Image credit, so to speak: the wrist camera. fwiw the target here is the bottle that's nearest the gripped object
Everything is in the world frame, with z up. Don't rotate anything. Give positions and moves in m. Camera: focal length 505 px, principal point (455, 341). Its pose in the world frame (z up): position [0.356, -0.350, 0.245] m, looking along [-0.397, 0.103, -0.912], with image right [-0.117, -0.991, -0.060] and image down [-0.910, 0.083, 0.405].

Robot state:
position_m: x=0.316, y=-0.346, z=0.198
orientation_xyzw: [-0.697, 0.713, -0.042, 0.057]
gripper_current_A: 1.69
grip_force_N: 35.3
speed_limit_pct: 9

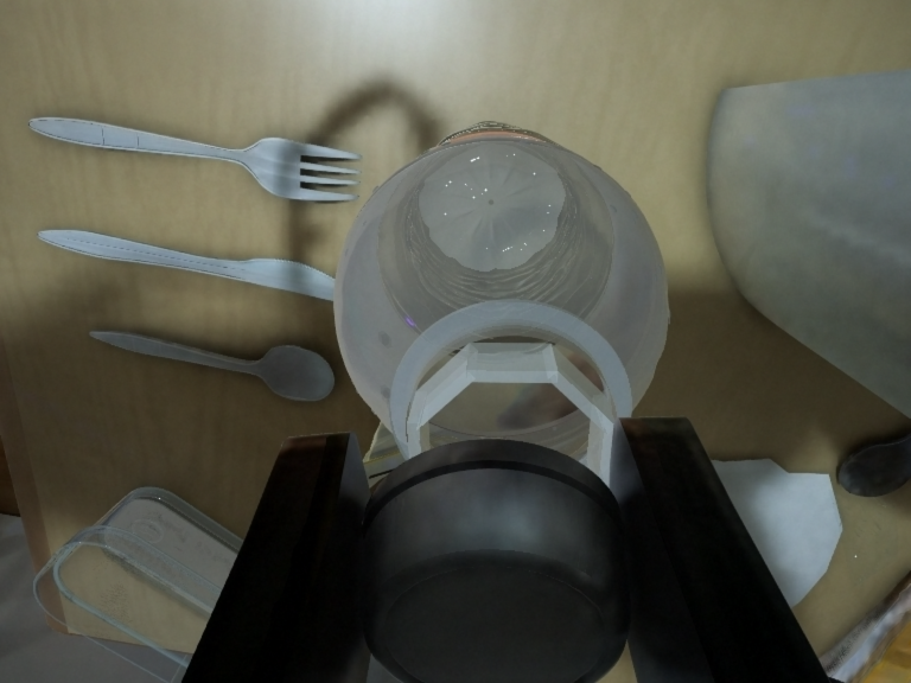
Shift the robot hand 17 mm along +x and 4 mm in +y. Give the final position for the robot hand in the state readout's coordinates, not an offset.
x=0.333, y=-0.342, z=0.198
